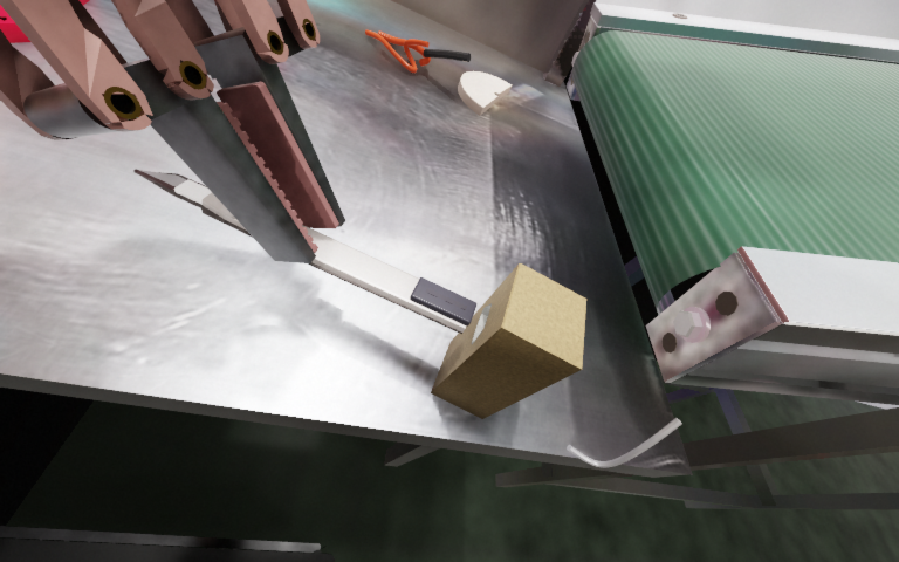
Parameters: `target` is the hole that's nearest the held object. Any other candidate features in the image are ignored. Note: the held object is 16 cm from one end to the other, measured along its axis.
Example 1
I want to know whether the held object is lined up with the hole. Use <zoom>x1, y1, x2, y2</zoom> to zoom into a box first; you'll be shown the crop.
<zoom>340, 230, 530, 420</zoom>
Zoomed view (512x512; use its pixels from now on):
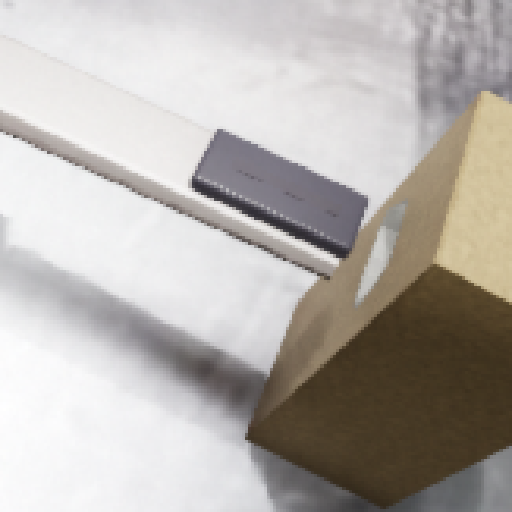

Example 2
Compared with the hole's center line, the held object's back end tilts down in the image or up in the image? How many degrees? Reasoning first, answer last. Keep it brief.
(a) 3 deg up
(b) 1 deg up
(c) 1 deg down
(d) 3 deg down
Leading end at (353, 235)
50 mm back along its center line: (78, 107)
If it were straight, that would be at (82, 93)
The difference has a component of 14.5 px down in the image
At about 6.15 px/mm, that's 14.5 / 6.15 = 2.4 mm
Its back end leans asin(2.4 / 50) = 3° that way, so its leading end points up in the image
Answer: d

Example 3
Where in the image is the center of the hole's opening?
(382, 247)

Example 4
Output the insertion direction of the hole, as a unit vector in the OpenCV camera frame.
[0.88, 0.47, 0.07]

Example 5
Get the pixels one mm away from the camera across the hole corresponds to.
1.3

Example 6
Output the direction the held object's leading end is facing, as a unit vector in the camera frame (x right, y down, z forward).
[0.91, 0.42, 0.02]

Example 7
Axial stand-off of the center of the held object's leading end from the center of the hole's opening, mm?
5.2 mm

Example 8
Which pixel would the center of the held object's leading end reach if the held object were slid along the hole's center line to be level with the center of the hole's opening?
(381, 249)

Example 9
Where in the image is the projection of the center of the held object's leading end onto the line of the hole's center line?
(354, 233)
